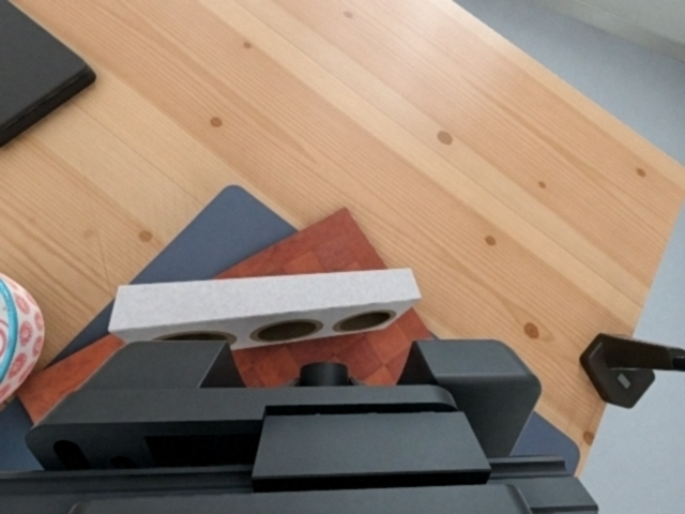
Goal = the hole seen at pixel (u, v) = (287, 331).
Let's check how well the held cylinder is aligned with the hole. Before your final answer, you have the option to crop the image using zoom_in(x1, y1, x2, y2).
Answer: zoom_in(230, 280, 420, 470)
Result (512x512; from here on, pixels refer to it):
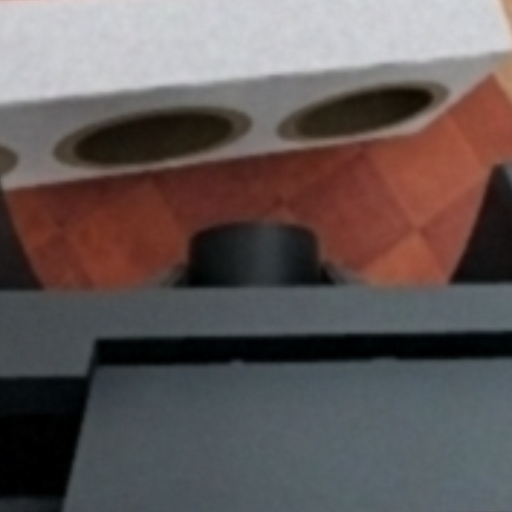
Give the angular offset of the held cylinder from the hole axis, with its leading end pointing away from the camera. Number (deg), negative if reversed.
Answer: 8
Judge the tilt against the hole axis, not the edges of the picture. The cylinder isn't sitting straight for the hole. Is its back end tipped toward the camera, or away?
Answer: Toward
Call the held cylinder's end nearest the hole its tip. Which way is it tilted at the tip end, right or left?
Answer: right
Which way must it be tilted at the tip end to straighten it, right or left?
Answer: left
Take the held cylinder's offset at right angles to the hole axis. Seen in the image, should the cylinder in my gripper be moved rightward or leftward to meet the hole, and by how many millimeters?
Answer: Leftward, 18.4 mm
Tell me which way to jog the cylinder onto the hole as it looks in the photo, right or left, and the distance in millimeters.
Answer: Left, 18.4 millimeters
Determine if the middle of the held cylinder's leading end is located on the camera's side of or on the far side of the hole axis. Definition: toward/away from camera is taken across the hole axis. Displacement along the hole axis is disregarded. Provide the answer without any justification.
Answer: Far side
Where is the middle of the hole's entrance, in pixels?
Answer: [155, 140]
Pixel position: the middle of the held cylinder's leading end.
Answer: [255, 240]
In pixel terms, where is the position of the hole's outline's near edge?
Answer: [148, 116]
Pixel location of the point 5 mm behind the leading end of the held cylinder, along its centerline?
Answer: [254, 265]
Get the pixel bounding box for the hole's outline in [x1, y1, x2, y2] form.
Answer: [73, 113, 233, 164]
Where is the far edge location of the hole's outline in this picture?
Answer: [162, 159]
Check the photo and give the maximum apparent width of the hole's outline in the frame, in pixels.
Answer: 163 px
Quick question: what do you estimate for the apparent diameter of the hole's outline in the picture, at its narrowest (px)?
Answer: 44 px
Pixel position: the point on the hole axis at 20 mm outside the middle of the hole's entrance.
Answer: [165, 236]
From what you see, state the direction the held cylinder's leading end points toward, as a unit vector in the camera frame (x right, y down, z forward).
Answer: [-0.03, -0.78, 0.63]
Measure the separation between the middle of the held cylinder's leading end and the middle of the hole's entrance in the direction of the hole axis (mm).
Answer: 23.2 mm
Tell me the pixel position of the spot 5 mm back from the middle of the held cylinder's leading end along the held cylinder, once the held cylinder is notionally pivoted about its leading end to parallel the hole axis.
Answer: [258, 265]
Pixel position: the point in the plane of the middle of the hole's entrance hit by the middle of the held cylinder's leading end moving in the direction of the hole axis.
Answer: [238, 136]
